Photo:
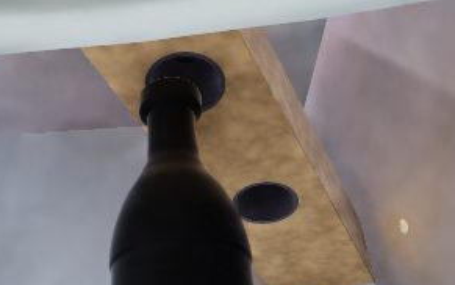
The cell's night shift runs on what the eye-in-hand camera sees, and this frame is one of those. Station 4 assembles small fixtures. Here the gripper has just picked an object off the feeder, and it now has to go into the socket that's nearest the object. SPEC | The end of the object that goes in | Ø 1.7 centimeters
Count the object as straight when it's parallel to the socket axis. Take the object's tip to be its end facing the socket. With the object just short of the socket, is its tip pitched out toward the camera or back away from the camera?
Out toward the camera
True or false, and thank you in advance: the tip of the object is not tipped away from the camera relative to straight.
True
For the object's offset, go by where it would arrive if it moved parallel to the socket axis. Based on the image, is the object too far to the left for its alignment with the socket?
Yes
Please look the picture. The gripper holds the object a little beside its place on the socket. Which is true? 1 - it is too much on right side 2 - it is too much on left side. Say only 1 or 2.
2
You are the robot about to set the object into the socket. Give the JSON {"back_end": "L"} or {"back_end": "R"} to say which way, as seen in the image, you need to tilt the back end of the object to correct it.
{"back_end": "L"}
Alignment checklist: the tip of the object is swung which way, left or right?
left
